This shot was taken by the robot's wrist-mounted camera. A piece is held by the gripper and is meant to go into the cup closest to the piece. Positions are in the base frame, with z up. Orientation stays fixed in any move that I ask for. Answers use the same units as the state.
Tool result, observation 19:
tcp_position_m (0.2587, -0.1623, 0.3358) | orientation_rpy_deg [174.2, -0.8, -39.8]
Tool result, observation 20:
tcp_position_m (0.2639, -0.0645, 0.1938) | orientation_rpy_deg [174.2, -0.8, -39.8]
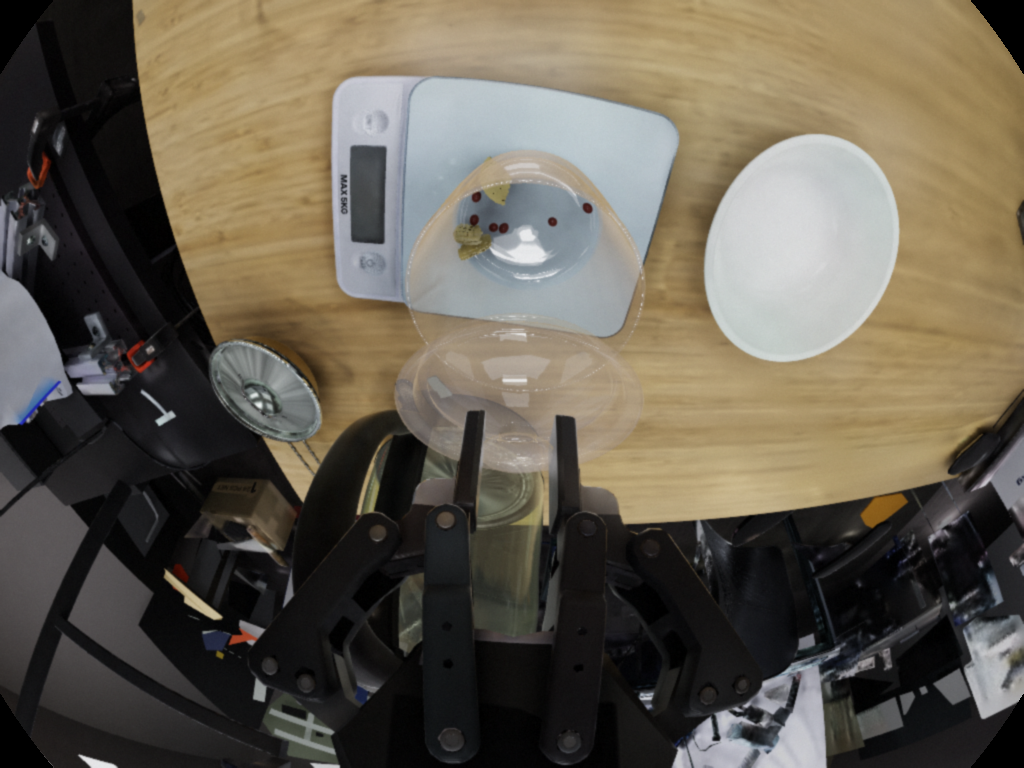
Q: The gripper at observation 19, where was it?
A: (0.2587, -0.1623, 0.3358)
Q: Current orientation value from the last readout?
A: [174.2, -0.8, -39.8]
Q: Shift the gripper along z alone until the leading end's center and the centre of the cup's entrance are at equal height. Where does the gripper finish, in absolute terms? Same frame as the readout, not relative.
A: (0.2639, -0.0645, 0.1843)
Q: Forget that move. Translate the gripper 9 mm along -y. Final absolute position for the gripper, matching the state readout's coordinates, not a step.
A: (0.2639, -0.0735, 0.1938)
